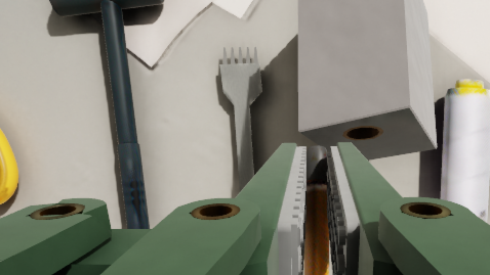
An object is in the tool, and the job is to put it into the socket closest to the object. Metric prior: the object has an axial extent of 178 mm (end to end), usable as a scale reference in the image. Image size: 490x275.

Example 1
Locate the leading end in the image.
[316, 148]
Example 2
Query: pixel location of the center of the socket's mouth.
[362, 133]
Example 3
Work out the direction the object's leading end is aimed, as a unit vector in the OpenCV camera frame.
[0.01, -0.98, 0.18]
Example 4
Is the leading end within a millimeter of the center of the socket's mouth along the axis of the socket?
no
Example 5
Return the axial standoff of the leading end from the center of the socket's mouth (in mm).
7 mm
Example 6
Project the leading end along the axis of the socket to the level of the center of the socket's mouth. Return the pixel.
[316, 128]
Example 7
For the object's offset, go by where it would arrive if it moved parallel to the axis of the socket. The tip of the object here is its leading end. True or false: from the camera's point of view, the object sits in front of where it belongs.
True
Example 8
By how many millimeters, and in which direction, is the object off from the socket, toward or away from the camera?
6 mm toward the camera
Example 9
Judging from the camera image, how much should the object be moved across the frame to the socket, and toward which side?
16 mm toward the right
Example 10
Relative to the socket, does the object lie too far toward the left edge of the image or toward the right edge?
It lies too far toward the left edge.
